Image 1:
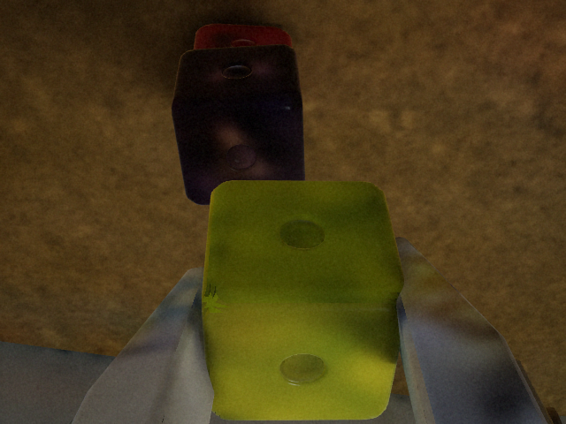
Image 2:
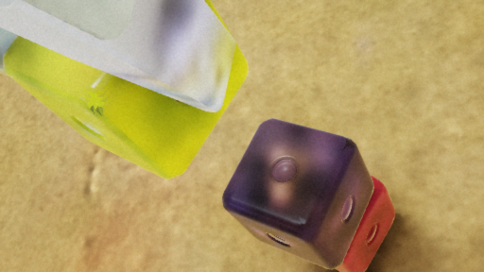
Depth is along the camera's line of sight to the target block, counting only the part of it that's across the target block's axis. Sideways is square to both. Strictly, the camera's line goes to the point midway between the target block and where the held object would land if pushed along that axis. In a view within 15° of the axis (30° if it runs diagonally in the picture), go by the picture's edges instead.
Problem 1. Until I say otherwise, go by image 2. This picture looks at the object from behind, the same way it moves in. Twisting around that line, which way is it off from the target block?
Clockwise.

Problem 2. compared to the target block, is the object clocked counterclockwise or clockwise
clockwise

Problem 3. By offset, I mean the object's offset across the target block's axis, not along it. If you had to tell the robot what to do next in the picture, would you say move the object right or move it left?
I'd say move it right.
